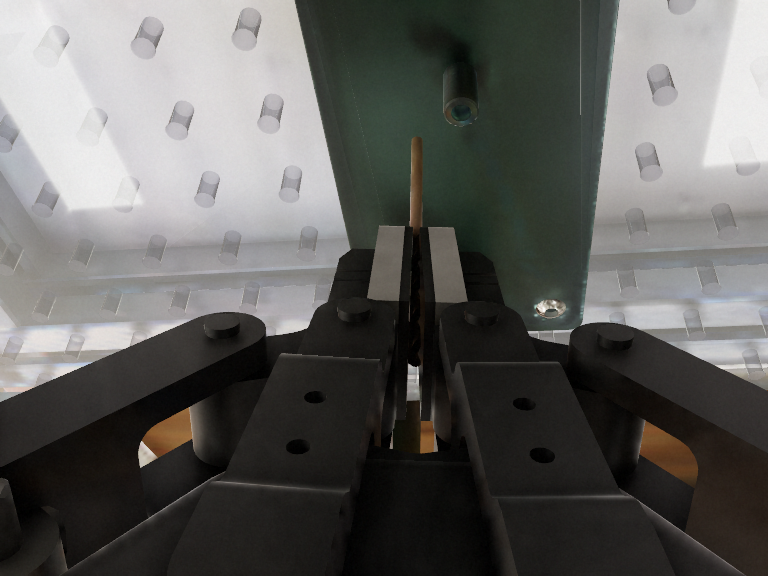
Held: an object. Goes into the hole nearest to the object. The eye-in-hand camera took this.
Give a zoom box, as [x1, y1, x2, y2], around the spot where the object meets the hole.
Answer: [300, 70, 490, 260]
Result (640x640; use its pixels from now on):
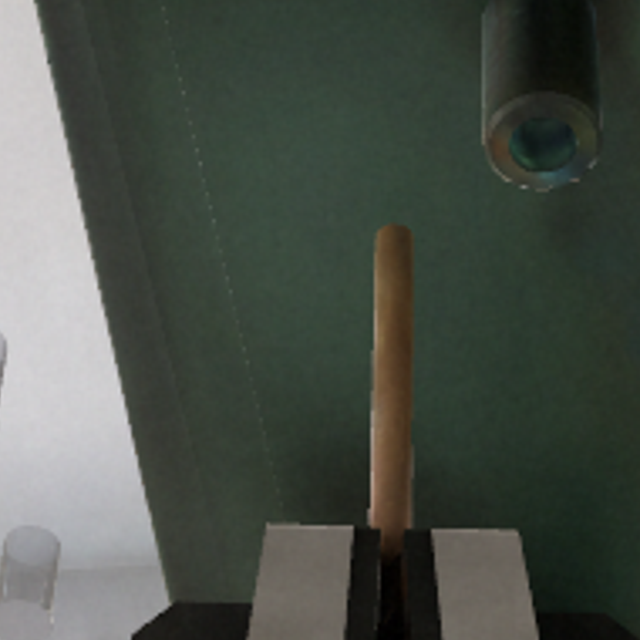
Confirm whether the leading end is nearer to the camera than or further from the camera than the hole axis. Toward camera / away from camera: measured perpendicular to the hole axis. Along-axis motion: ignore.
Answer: Further
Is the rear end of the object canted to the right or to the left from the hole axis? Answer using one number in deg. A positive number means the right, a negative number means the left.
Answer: 0
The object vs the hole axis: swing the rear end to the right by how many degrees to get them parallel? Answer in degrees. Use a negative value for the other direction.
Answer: 0
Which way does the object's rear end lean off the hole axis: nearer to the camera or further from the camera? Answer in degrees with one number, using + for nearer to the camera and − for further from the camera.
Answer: -1
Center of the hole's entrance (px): [543, 145]
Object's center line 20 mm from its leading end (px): [391, 449]
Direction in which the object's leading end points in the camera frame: [0.04, -0.77, 0.64]
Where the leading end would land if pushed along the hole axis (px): [396, 164]
